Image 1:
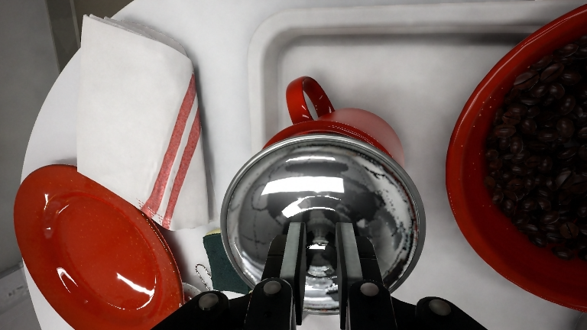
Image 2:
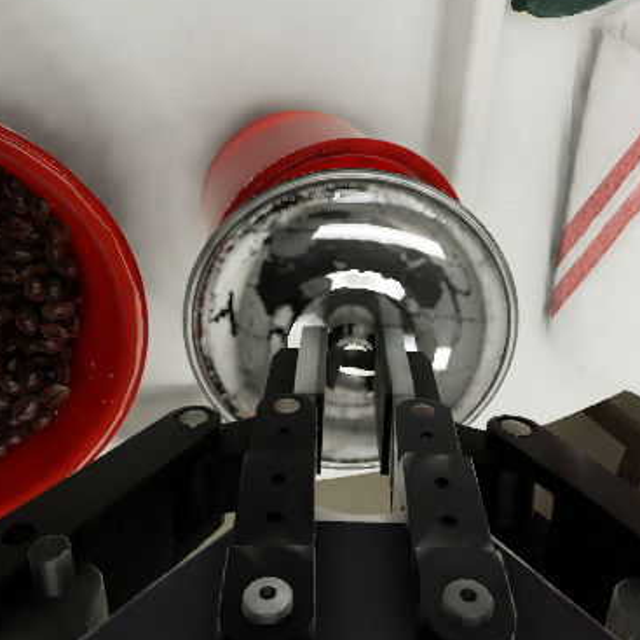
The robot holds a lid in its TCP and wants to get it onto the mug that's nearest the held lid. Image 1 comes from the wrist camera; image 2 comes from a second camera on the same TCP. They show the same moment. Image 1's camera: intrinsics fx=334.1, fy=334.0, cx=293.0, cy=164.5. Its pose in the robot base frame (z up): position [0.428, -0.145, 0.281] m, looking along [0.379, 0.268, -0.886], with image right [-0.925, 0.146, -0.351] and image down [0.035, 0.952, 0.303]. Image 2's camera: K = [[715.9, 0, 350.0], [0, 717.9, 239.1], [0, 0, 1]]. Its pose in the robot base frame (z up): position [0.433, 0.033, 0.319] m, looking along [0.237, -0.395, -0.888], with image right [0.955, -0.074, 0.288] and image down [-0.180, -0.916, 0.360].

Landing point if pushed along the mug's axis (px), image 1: (337, 202)
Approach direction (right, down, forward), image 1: [0.35, -0.30, 0.89]
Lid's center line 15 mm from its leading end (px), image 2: (352, 354)
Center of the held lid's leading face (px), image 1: (320, 230)

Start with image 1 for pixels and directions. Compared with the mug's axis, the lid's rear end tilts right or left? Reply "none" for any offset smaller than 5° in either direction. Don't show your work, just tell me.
Right

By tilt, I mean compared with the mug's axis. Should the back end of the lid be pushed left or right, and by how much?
Left, 16.1°
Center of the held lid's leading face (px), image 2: (351, 328)
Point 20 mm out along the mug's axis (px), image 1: (310, 214)
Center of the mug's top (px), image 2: (347, 278)
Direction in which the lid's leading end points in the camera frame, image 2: [-0.01, -0.35, 0.94]
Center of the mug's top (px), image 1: (321, 199)
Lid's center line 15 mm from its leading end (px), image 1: (320, 248)

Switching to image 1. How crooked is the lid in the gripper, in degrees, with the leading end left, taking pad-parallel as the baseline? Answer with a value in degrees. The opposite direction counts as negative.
-0.1
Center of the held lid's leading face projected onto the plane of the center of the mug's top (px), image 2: (321, 279)
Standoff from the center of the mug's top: 34.0 mm
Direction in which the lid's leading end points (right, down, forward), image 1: [0.08, -0.33, 0.94]
